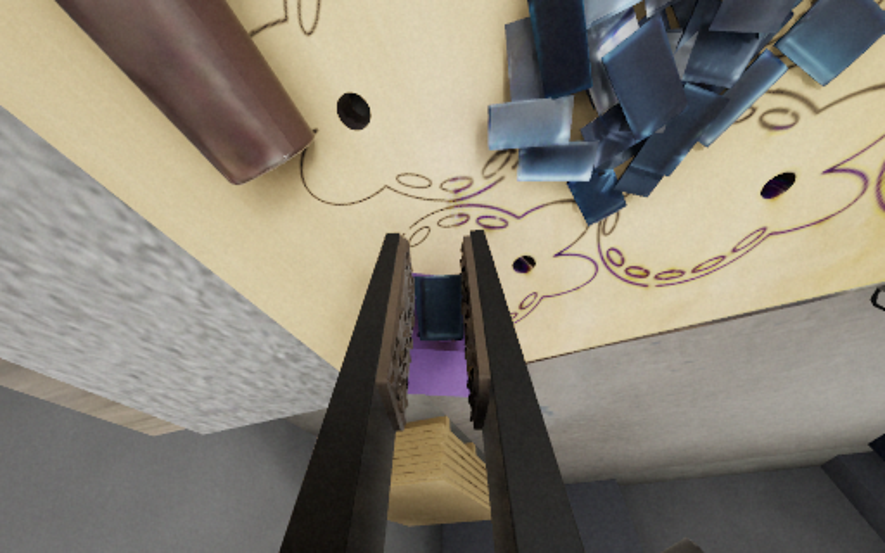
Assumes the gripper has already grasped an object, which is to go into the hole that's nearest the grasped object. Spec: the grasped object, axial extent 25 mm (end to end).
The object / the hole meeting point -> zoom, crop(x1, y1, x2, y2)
crop(330, 230, 510, 410)
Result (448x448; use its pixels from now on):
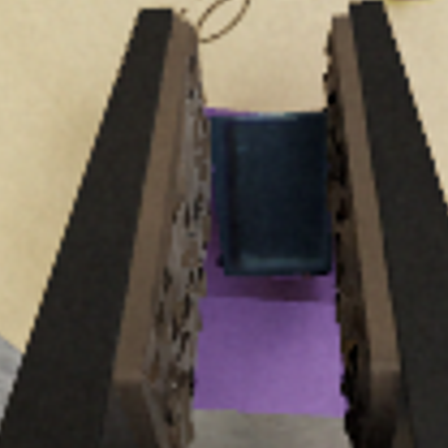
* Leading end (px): [278, 273]
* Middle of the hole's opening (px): [275, 267]
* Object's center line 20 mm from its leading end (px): [268, 146]
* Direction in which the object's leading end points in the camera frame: [0.06, 0.92, 0.38]
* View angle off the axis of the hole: 37°
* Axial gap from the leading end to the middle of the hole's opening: 5.2 mm
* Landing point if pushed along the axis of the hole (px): [273, 294]

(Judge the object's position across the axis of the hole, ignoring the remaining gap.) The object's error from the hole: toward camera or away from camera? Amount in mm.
Toward camera, 4.8 mm.

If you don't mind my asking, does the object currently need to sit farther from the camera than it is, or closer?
farther

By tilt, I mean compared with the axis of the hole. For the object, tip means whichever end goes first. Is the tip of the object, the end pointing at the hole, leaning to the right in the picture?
Yes

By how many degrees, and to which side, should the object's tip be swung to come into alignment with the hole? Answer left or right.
14 degrees, left

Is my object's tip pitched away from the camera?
No.
